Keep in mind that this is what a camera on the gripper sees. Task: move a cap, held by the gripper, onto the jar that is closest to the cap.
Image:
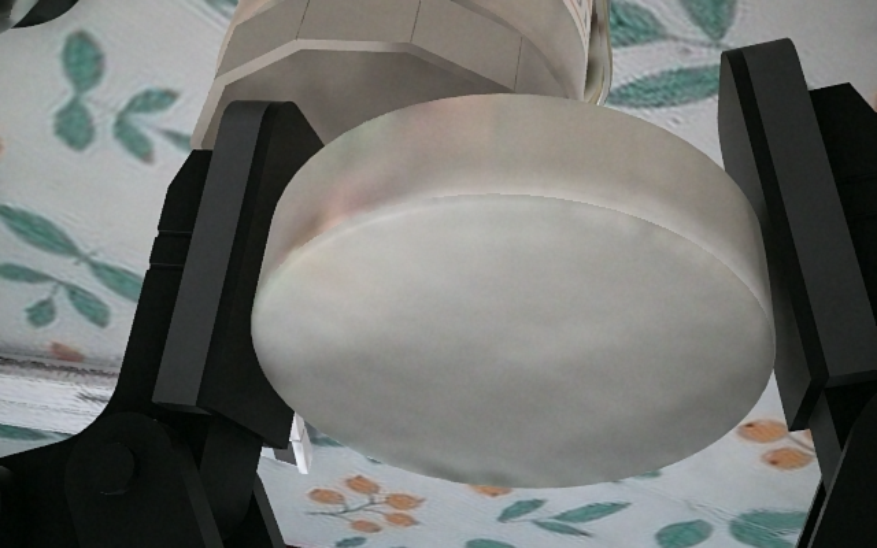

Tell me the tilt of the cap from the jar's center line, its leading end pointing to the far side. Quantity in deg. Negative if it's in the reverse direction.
3

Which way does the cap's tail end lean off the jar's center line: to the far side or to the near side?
Near side

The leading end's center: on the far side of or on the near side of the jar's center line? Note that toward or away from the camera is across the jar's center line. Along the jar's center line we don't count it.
Near side

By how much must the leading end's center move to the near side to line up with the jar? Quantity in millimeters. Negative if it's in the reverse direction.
-6

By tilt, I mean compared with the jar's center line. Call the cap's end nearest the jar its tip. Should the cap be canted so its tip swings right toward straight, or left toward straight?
Right

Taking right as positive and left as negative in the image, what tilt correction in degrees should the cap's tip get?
3°
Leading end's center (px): [511, 277]
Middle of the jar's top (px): [380, 186]
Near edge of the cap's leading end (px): [561, 95]
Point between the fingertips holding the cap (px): [508, 120]
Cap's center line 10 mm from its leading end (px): [507, 350]
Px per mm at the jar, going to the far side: 5.1
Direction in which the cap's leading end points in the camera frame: [0.09, -0.78, 0.62]
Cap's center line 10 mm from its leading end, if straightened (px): [502, 352]
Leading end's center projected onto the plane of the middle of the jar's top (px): [524, 178]
